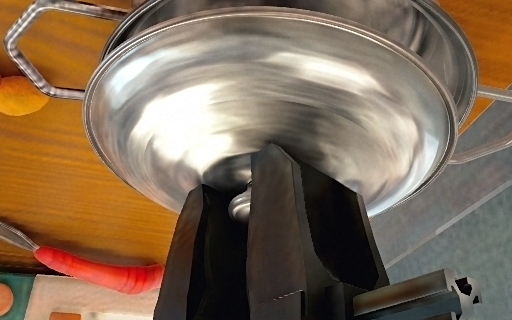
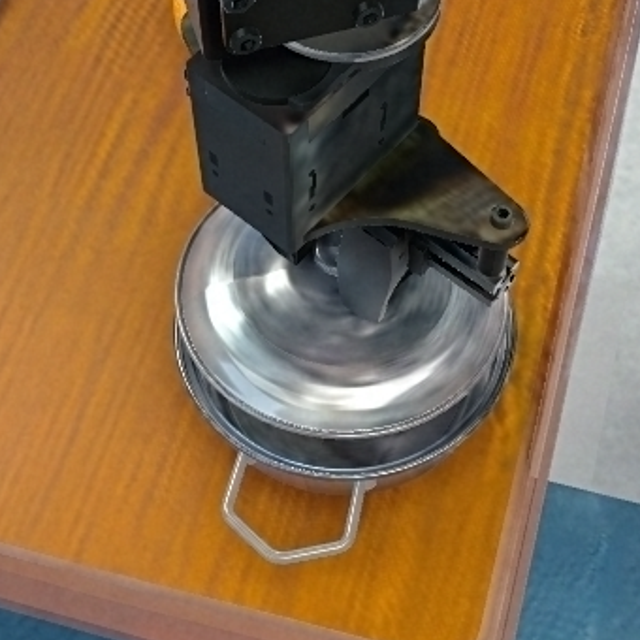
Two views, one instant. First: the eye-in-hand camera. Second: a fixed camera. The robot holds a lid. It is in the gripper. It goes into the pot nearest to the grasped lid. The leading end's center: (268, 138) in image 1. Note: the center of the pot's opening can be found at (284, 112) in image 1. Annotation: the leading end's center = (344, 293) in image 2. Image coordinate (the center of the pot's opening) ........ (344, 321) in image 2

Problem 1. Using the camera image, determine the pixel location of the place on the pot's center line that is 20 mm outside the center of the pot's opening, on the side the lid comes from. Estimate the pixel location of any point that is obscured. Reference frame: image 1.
(284, 176)
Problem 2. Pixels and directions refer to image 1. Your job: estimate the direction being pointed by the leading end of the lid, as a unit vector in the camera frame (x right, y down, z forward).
[0.07, -0.84, 0.54]
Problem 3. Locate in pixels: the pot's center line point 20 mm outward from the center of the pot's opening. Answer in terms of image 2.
(343, 285)
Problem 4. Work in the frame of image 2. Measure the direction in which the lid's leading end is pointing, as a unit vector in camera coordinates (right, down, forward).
[0.01, 0.54, 0.84]
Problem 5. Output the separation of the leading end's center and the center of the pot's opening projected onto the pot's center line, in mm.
8.6 mm
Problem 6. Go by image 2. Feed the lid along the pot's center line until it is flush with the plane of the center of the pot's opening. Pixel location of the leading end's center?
(344, 308)
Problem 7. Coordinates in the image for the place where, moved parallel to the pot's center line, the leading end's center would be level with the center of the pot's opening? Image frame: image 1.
(269, 111)
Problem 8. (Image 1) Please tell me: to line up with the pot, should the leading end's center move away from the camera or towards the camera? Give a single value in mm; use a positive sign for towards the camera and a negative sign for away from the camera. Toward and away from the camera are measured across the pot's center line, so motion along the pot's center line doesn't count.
-0.2
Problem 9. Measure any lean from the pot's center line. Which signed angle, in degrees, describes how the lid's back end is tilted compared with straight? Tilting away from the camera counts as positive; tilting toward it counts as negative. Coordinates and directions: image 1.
-1.7°
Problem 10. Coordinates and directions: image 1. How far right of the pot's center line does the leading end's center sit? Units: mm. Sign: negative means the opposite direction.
-4.1
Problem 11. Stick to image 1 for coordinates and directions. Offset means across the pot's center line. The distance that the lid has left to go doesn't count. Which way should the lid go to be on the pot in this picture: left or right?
right
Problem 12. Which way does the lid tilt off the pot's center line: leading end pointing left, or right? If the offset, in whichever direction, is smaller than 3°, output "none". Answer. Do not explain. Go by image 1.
none
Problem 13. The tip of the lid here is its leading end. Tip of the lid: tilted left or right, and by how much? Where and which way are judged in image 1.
Right by 2.2°
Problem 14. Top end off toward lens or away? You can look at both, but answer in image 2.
away
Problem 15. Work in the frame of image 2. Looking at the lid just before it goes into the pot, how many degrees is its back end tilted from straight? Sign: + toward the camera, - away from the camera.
-2.2°
